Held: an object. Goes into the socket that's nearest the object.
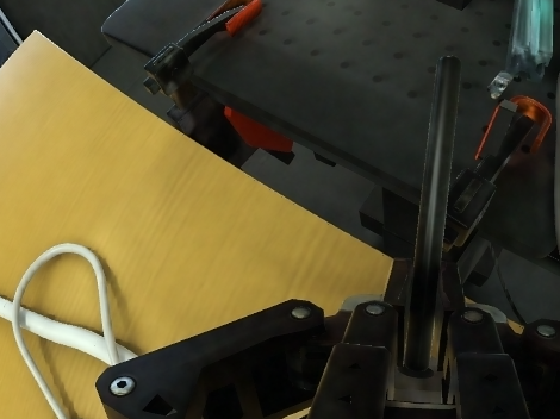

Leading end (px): [416, 369]
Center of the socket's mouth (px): [415, 370]
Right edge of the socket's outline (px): [434, 373]
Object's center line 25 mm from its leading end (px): [422, 308]
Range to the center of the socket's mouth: 15.7 cm
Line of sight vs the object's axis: 69 degrees

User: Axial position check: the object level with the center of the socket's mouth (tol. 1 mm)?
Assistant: Yes
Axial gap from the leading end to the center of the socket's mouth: 0.4 mm
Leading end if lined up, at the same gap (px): [415, 369]
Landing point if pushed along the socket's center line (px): [416, 370]

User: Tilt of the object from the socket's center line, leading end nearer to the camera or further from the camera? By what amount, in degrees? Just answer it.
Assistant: 0 degrees

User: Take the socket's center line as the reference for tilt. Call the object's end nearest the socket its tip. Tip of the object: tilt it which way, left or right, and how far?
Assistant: 3° to the left

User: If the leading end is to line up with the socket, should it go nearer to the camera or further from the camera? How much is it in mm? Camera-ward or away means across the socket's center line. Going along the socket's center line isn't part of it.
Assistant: 0.7 mm nearer
